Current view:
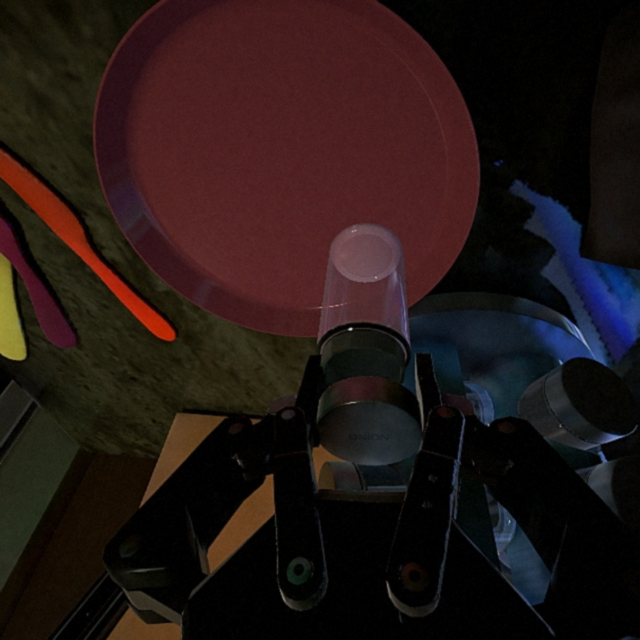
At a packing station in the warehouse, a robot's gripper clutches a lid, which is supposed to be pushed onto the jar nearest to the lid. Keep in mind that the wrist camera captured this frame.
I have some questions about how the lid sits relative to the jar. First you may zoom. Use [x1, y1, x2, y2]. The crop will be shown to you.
[260, 270, 450, 460]
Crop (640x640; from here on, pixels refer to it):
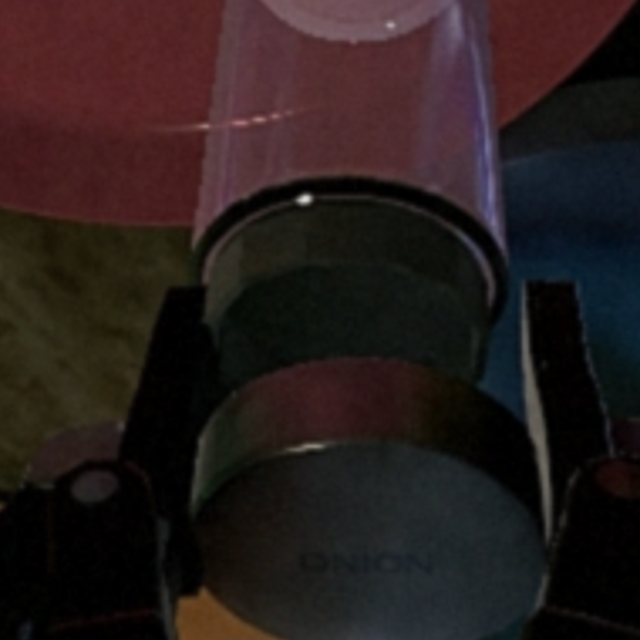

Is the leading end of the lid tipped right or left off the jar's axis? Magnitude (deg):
1° right

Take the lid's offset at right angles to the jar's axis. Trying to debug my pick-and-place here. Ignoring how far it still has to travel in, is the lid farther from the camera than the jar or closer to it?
Farther

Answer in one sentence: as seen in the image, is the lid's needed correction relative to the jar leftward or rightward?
Its needed correction is leftward.

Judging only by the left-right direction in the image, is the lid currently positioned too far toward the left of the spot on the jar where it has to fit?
No

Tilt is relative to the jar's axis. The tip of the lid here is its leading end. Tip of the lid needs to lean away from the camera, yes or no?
No

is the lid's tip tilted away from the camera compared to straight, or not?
yes
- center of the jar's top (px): [344, 349]
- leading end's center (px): [366, 475]
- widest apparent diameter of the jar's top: 288 px
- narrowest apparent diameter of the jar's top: 171 px
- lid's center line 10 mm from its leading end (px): [364, 541]
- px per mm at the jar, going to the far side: 4.6
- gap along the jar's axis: 14 mm
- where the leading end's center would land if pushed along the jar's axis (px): [367, 384]
